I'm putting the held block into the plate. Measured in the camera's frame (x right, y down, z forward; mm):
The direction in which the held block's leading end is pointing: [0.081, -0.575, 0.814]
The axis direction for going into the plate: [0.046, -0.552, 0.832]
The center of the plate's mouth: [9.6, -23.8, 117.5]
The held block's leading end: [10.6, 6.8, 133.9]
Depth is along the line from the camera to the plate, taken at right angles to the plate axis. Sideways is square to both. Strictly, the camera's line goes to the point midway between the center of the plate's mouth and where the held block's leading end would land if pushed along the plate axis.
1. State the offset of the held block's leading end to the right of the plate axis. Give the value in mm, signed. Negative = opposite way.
-1.6
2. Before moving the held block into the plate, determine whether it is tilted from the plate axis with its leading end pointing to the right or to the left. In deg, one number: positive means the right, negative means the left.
2
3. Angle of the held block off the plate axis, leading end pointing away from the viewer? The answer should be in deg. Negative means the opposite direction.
-1
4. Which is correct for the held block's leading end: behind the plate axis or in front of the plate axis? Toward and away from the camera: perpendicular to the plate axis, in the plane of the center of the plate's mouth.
behind
